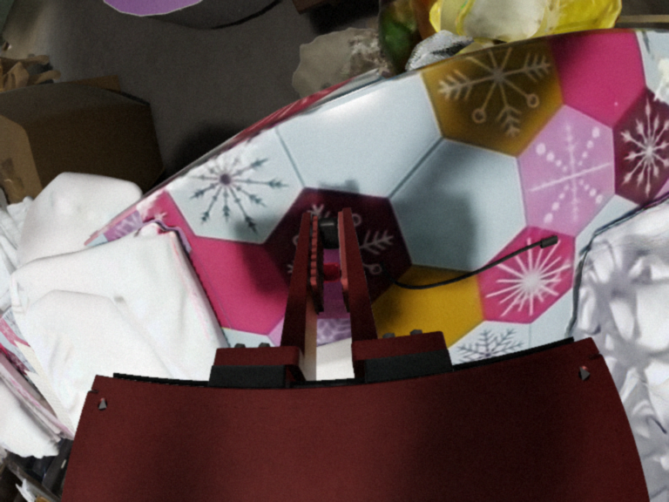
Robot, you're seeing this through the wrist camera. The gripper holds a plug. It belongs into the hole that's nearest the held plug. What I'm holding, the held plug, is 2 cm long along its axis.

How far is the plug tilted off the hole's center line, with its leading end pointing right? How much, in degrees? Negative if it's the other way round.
-7
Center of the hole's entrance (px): (327,272)
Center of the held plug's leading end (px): (332,246)
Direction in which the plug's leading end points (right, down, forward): [0.12, 0.63, 0.77]
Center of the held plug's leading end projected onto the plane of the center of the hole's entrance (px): (340,266)
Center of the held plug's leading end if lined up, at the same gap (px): (317,253)
